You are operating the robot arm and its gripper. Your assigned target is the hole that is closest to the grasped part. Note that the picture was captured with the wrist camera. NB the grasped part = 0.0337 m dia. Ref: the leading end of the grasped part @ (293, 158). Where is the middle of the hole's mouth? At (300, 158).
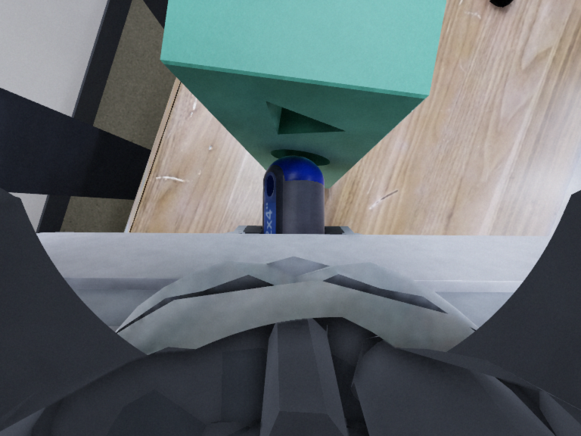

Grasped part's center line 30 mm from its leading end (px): (293, 212)
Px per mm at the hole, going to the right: 1.7
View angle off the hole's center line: 78°
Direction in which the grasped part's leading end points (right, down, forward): [0.01, -1.00, 0.09]
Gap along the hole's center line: 1.6 mm
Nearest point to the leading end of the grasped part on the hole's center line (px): (299, 161)
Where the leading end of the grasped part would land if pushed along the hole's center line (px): (294, 155)
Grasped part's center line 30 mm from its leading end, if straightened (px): (285, 211)

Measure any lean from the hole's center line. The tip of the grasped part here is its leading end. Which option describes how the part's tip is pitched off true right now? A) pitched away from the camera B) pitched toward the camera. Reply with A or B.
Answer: A

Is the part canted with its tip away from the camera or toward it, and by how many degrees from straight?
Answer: Tip away from the camera, 8°

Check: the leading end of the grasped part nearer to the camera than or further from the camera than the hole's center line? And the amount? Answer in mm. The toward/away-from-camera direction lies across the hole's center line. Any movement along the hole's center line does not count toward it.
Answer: Hard to tell from this view: somewhere between 13.0 mm nearer and 1.0 mm nearer. A closer look or another angle would help.

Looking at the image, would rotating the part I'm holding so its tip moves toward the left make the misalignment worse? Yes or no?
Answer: Yes

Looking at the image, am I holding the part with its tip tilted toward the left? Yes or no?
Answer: Yes
